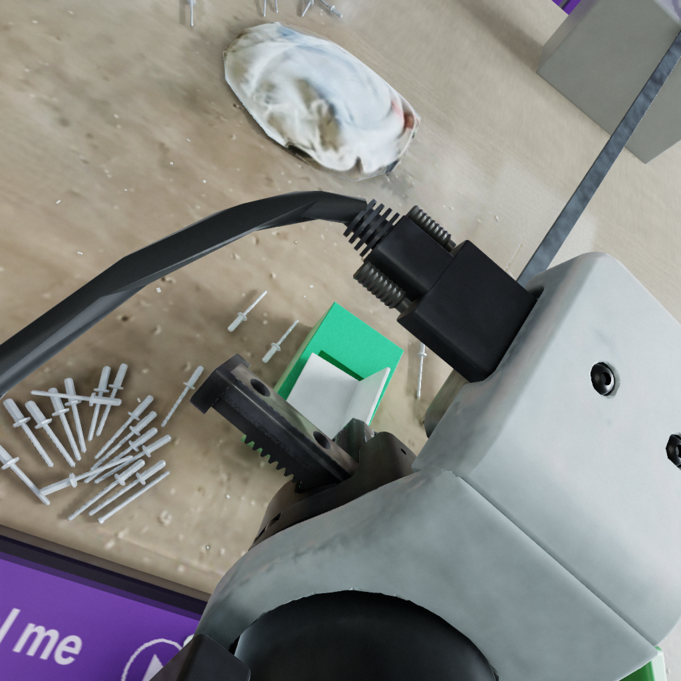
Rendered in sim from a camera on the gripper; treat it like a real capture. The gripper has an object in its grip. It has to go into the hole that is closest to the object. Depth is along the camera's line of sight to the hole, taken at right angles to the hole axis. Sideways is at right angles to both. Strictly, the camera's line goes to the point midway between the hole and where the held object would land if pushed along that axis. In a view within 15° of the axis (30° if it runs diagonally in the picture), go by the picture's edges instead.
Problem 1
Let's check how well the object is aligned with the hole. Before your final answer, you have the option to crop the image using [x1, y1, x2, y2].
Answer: [220, 300, 400, 480]
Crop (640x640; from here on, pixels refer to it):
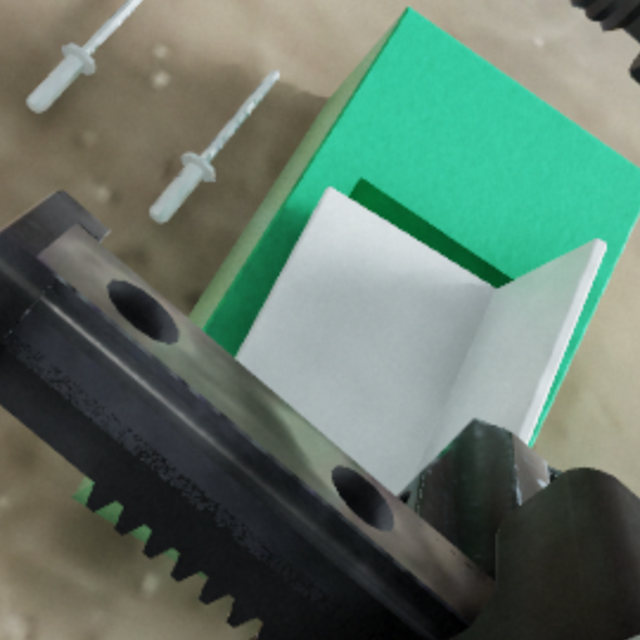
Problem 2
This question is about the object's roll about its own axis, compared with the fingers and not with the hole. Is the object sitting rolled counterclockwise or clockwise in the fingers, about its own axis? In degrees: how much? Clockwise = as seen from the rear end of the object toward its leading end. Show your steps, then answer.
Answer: Across its leading end, its midline runs from (265, 300) to (451, 410)
Square in the fingers, that would run from (276, 284) to (442, 426)
So it's rolled about 10° counterclockwise
So: Counterclockwise, 10 degrees
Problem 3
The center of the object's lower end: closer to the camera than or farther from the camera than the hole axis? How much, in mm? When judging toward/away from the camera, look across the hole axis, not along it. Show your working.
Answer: Leading end at (360, 356), hole at (388, 340)
Gap along the axis ≈ 4.2 mm
Pushed straight in, it lands at (351, 361)
Its miss has a component of 42.5 px closer to the camera
Scale that way ≈ 5.89 px/mm
Offset = 42.5 / 5.89 = 7.2 mm
So: Closer, 7.2 mm
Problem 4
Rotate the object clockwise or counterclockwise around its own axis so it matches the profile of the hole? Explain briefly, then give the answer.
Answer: Across its leading end, its midline runs from (265, 300) to (451, 410)
Matched to the hole, that would run from (268, 295) to (449, 415)
So it's rolled about 3° counterclockwise
So: Clockwise
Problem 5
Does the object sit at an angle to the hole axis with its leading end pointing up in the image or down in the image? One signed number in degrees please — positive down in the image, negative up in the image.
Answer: -1
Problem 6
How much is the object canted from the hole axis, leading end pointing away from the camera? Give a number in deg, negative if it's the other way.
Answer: -1
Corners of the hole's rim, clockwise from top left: (360, 176), (530, 291), (417, 517), (227, 396)
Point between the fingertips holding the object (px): (485, 452)
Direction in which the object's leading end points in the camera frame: [-0.40, 0.32, 0.86]
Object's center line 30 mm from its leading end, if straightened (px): (434, 312)
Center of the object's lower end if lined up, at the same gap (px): (397, 335)
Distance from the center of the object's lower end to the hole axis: 7.2 mm
